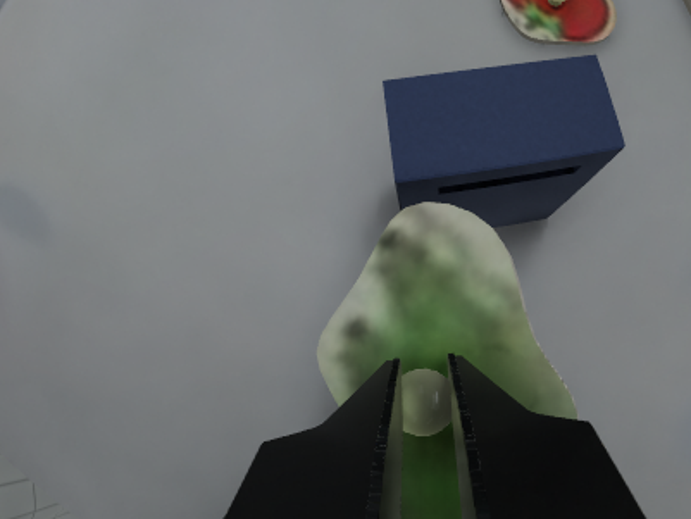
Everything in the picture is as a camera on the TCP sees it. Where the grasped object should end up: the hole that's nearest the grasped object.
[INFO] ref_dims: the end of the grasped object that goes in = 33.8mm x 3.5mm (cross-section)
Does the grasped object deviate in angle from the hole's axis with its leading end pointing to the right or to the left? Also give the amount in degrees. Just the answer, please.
left, 2°

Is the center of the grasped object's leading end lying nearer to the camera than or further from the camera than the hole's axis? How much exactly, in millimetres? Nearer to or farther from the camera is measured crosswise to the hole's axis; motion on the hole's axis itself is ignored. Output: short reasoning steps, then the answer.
Leading end at [418, 207], hole at [510, 180]
Gap along the axis ≈ 7.2 mm
Pushed straight in, it lands at [414, 174]
Its miss has a component of 22.5 px nearer to the camera
Scale that way ≈ 1.17 px/mm
Offset = 22.5 / 1.17 = 19.2 mm
=> nearer, 19.2 mm

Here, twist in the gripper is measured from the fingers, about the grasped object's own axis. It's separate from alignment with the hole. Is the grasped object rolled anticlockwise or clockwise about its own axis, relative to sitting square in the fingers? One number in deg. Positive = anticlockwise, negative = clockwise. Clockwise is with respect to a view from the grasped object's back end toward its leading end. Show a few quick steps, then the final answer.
Across its leading end, its midline runs from [396, 214] to [441, 199]
Square in the fingers, that would run from [393, 210] to [443, 203]
So it's rolled about 25° anticlockwise
=> 25

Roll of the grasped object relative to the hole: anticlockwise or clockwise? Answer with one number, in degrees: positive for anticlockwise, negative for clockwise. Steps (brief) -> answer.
Across its leading end, its midline runs from [396, 214] to [441, 199]
Matched to the hole, that would run from [393, 210] to [443, 203]
So it's rolled about 24° anticlockwise
=> 24

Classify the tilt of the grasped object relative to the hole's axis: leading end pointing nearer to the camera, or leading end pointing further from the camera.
further

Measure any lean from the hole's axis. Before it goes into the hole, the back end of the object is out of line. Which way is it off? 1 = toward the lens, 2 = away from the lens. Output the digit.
1

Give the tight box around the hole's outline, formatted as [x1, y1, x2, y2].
[437, 165, 582, 194]

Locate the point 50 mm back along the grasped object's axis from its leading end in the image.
[450, 453]
